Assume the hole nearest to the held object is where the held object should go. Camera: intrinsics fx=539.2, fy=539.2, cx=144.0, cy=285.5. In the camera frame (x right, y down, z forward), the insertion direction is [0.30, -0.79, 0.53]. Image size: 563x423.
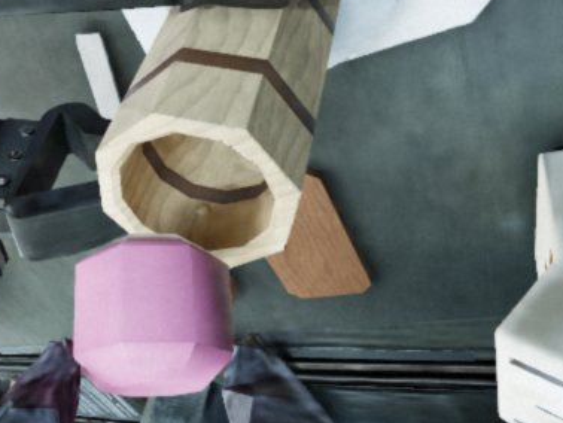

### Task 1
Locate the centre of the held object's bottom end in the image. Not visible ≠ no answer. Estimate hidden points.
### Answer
(150, 255)
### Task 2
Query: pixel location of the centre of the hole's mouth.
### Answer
(192, 202)
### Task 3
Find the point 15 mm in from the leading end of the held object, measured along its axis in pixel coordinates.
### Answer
(152, 331)
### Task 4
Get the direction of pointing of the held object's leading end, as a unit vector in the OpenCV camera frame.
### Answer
[-0.02, -0.93, 0.36]
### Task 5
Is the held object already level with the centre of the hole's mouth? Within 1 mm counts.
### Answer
no
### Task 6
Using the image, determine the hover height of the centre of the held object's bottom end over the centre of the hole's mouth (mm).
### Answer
18.4 mm
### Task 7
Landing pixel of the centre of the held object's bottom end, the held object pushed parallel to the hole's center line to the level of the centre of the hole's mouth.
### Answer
(176, 186)
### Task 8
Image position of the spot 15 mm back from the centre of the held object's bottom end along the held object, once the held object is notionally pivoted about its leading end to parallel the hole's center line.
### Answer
(124, 320)
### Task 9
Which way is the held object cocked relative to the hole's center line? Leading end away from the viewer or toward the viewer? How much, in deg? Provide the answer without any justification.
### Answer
toward, 10°
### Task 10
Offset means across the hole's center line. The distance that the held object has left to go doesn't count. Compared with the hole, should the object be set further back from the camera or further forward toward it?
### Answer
Further back
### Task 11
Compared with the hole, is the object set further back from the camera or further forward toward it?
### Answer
Further forward
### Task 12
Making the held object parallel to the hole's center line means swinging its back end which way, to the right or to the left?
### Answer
left
